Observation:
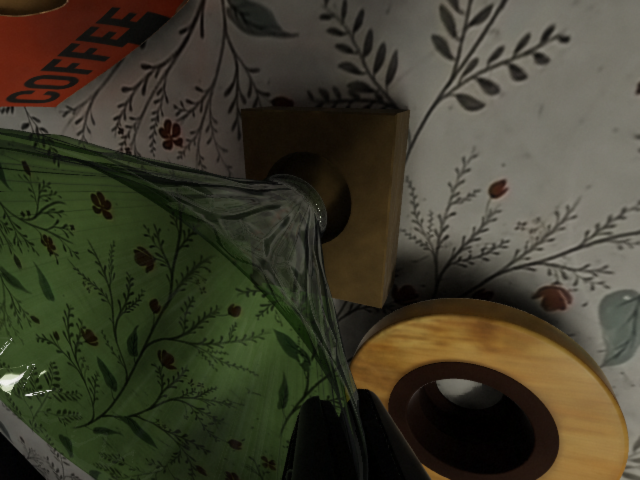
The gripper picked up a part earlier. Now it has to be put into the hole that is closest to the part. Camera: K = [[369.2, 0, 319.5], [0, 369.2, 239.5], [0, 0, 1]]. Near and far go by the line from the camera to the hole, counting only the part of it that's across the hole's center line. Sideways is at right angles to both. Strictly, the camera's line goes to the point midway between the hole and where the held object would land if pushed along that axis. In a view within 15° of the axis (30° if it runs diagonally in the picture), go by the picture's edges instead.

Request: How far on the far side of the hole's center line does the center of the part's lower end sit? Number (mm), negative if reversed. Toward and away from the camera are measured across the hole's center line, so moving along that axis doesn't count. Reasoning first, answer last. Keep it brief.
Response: Leading end at (289, 212), hole at (305, 200)
Gap along the axis ≈ 7.4 mm
Pushed straight in, it lands at (297, 206)
Its miss has a component of 9.9 px to the far side
Scale that way ≈ 2.29 px/mm
Offset = 9.9 / 2.29 = 4.3 mm
=> +4.3
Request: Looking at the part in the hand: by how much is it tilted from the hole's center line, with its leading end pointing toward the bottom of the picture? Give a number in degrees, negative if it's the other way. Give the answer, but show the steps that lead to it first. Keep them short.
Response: Leading end at (289, 212)
50 mm back along its center line: (210, 293)
If it were straight, that would be at (198, 270)
The difference has a component of 26.1 px toward the bottom of the picture
At about 3.99 px/mm, that's 26.1 / 3.99 = 6.5 mm
Its tail end leans asin(6.5 / 50) = 7° that way, so its leading end points toward the top of the picture
=> -7
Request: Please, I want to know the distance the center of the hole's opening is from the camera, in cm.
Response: 13.9 cm
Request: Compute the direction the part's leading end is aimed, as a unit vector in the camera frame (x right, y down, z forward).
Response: [0.33, -0.47, 0.81]
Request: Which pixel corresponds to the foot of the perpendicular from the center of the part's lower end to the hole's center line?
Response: (297, 205)
